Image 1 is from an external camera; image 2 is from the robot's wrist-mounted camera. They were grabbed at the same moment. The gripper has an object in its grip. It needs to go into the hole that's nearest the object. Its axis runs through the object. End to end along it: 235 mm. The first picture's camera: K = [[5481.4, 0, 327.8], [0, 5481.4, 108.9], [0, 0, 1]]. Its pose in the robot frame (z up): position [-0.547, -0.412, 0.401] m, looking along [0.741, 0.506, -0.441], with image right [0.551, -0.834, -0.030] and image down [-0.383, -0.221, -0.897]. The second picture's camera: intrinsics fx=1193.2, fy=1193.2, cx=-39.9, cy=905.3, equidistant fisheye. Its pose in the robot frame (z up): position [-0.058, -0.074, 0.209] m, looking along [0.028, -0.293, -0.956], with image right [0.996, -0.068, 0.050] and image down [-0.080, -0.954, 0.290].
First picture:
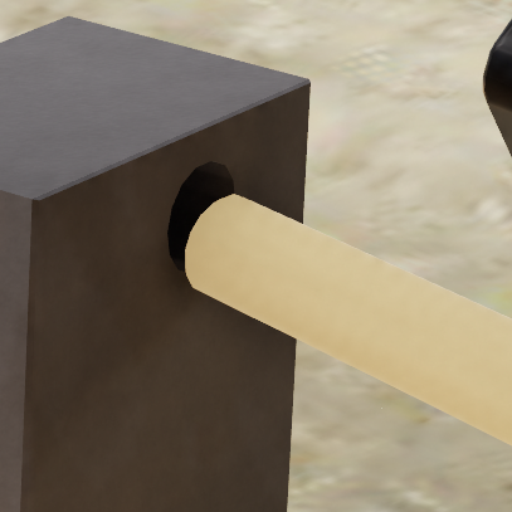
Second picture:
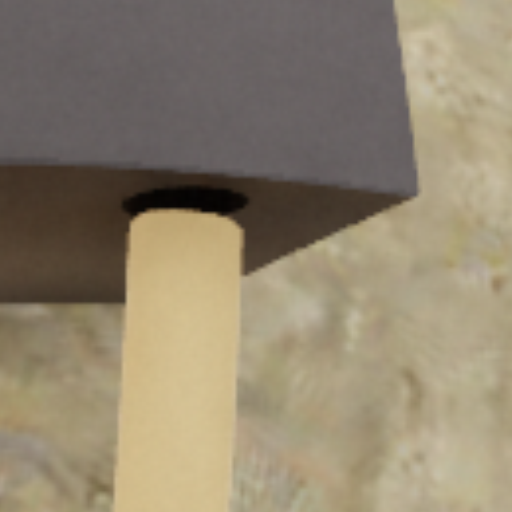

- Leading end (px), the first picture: [211, 239]
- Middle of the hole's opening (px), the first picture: [201, 216]
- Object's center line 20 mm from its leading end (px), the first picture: [331, 292]
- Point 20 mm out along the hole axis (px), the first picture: [326, 252]
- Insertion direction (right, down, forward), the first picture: [-0.83, -0.22, 0.51]
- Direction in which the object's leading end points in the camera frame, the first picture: [-0.80, -0.33, 0.50]
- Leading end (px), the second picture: [185, 217]
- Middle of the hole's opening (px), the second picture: [184, 203]
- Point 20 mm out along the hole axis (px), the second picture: [197, 358]
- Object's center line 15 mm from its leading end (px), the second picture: [185, 332]
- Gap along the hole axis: 0.8 mm
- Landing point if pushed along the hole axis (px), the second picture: [185, 211]
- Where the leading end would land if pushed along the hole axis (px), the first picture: [206, 238]
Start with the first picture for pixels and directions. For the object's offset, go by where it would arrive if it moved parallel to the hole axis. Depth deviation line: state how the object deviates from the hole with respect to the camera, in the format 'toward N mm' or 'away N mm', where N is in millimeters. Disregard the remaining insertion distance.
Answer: away 2.7 mm
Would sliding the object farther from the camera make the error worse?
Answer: Yes
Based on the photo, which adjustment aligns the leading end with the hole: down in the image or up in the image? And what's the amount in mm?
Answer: Up, 2.5 mm
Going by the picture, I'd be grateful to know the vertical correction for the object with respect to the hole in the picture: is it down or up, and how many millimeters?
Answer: Up, 2.5 mm
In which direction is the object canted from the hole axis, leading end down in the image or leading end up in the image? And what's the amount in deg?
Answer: Up, 7°
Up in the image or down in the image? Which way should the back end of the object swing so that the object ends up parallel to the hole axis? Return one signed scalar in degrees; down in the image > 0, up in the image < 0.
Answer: -7
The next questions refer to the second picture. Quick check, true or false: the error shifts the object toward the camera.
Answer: False
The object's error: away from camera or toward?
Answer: Away from the camera.
